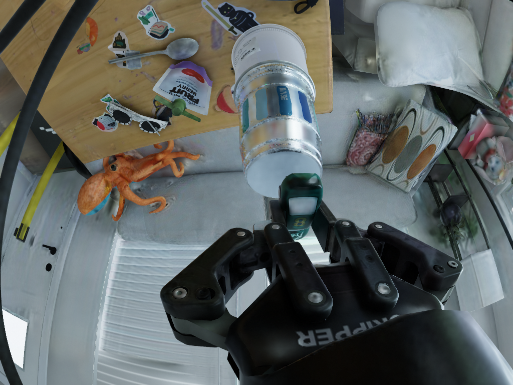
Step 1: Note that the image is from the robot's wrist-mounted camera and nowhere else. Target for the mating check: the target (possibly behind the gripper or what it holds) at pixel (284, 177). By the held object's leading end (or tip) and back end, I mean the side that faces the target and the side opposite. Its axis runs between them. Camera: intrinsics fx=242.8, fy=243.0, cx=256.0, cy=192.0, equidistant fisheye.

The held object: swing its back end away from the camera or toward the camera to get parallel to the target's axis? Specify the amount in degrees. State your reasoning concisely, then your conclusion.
Leading end at (294, 204)
10 mm back along its center line: (296, 216)
If it were straight, that would be at (295, 216)
The difference has a component of 0.1 px toward the camera
At about 0.69 px/mm, that's 0.1 / 0.69 = 0.1 mm
Its back end leans asin(0.1 / 10) = 1° that way, so its leading end points away from the camera
So: away, 1°
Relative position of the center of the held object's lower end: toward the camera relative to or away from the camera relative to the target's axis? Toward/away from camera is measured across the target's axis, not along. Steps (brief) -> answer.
Leading end at (294, 204), target at (284, 177)
Gap along the axis ≈ 32.4 mm
Pushed straight on, it lands at (290, 170)
Its miss has a component of 6.5 px toward the camera
Scale that way ≈ 0.78 px/mm
Offset = 6.5 / 0.78 = 8.3 mm
So: toward
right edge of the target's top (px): (322, 172)
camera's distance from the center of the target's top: 20.1 cm
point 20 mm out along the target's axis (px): (286, 197)
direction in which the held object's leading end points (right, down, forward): [-0.04, -0.80, 0.59]
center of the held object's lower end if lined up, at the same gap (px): (287, 211)
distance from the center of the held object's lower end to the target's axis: 10.0 mm
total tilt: 2°
